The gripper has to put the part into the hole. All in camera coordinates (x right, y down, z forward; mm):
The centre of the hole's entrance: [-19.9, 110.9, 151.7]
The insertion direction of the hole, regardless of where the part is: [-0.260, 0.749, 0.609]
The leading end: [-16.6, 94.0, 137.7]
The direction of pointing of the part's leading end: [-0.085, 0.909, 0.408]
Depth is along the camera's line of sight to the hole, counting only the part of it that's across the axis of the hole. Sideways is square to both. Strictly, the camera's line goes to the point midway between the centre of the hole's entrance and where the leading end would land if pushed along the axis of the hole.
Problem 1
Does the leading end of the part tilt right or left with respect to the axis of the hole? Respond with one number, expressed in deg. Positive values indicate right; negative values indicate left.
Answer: 16
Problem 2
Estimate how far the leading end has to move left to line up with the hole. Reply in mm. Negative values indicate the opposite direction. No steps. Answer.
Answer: -2
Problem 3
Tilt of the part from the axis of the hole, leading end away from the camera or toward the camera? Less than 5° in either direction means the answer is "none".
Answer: Toward
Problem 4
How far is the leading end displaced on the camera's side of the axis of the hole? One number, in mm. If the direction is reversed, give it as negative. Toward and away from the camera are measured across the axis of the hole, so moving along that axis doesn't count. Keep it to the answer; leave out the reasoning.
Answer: 1
